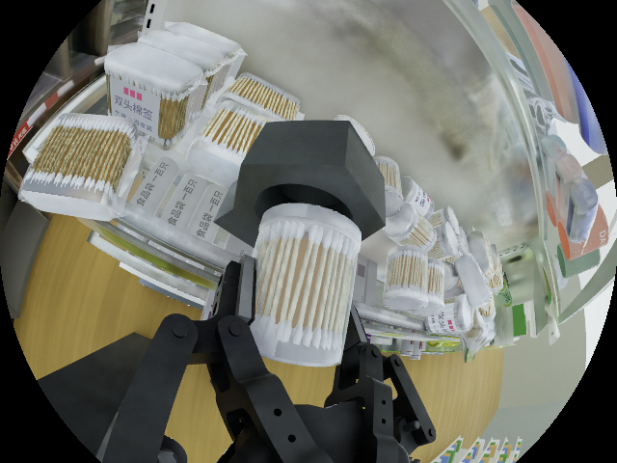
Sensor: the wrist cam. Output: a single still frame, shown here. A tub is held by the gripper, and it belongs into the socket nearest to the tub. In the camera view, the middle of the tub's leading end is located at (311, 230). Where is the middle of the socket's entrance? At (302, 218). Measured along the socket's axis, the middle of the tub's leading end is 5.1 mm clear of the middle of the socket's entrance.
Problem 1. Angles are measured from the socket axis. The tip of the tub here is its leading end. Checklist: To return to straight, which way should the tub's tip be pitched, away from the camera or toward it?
The tip should be pitched 4.5° away from the camera.
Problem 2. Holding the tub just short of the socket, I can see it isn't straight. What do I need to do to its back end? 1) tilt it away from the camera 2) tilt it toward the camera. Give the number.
2
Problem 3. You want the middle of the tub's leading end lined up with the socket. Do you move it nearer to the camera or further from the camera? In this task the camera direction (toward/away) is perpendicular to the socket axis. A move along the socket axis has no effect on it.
Nearer
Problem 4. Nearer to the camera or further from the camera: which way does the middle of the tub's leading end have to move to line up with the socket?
Nearer
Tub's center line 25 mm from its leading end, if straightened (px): (302, 269)
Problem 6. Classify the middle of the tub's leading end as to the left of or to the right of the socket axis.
Right
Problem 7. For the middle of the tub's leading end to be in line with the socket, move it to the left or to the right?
Left
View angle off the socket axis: 57.5 degrees
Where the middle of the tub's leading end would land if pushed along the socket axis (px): (312, 223)
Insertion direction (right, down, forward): [0.18, -0.85, 0.49]
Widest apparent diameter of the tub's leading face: 100 px
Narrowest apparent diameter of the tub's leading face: 45 px
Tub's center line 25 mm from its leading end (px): (302, 270)
